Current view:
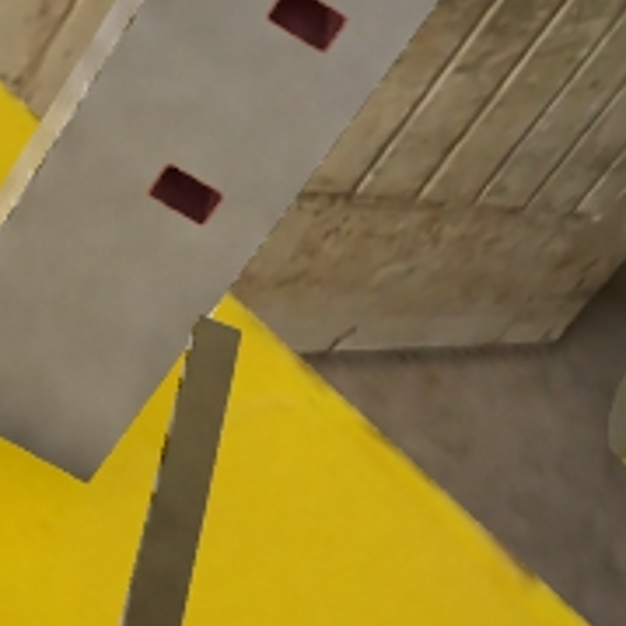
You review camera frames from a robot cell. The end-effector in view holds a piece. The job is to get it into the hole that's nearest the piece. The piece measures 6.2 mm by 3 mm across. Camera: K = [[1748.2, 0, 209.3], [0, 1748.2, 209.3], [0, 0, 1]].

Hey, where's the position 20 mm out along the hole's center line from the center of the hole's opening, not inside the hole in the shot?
[167, 262]
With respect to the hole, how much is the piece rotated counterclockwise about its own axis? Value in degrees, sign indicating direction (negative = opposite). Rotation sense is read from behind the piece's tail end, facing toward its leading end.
8.9
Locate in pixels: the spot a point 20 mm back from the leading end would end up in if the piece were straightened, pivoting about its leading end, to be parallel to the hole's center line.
[199, 417]
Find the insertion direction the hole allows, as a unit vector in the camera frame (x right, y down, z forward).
[0.11, -0.47, 0.87]
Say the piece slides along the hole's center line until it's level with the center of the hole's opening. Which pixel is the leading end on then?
[243, 203]
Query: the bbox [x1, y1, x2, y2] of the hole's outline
[148, 163, 223, 225]
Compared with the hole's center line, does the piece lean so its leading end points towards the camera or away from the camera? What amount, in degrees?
4.8 degrees towards
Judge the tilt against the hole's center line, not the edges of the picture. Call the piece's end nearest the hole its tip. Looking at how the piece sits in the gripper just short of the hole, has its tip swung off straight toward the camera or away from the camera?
Its tip has swung 4.8° toward the camera.
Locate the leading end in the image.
[217, 329]
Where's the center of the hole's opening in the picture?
[185, 194]
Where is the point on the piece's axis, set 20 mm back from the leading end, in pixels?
[195, 428]
